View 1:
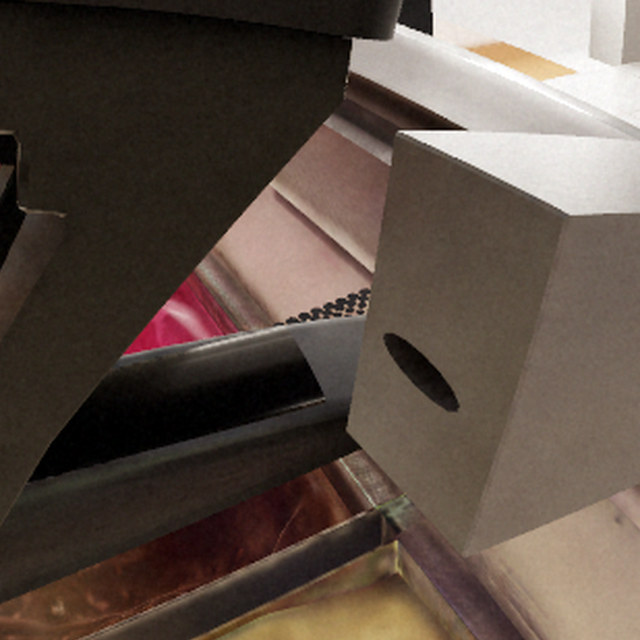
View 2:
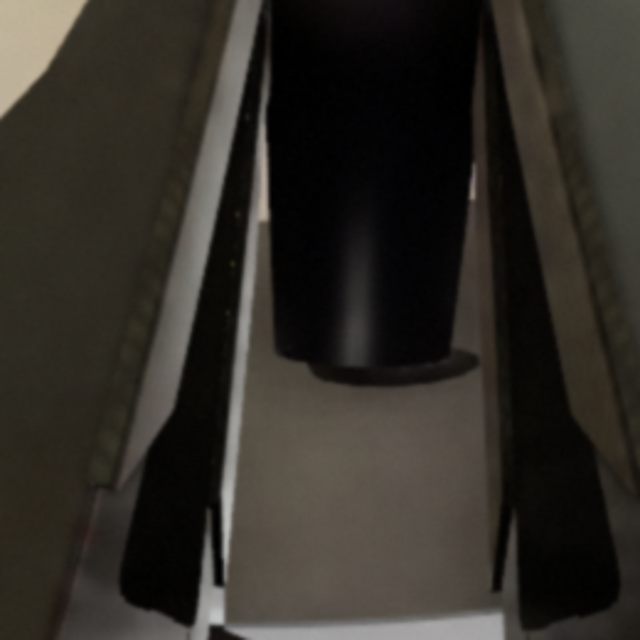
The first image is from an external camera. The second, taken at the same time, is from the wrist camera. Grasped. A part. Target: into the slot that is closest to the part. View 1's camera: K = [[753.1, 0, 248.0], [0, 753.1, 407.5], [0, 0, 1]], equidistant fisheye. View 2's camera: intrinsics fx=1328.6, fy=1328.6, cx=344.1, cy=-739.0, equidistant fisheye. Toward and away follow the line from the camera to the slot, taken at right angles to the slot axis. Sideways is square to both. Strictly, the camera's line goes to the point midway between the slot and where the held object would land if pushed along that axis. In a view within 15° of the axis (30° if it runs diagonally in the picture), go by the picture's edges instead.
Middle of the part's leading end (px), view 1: (303, 362)
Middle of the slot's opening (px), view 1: (419, 370)
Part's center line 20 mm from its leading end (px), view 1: (148, 402)
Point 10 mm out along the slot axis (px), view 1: (362, 382)
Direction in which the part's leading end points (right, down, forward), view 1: [0.96, -0.25, 0.14]
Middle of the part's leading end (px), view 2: (362, 355)
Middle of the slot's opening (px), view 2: (391, 365)
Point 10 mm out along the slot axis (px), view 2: (378, 338)
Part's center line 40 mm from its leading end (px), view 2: (372, 98)
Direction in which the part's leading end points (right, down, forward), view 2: [-0.01, 0.98, 0.21]
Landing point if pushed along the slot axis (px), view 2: (391, 409)
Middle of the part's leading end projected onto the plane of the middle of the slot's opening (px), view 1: (428, 338)
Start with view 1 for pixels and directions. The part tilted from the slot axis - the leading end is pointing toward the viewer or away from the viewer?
Toward
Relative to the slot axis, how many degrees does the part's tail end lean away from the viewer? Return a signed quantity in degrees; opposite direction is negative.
+15
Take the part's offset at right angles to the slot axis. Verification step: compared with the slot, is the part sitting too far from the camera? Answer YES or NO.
NO
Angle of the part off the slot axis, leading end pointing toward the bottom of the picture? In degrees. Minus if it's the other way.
-3
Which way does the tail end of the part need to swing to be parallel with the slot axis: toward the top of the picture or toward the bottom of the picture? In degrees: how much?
Up, 3°
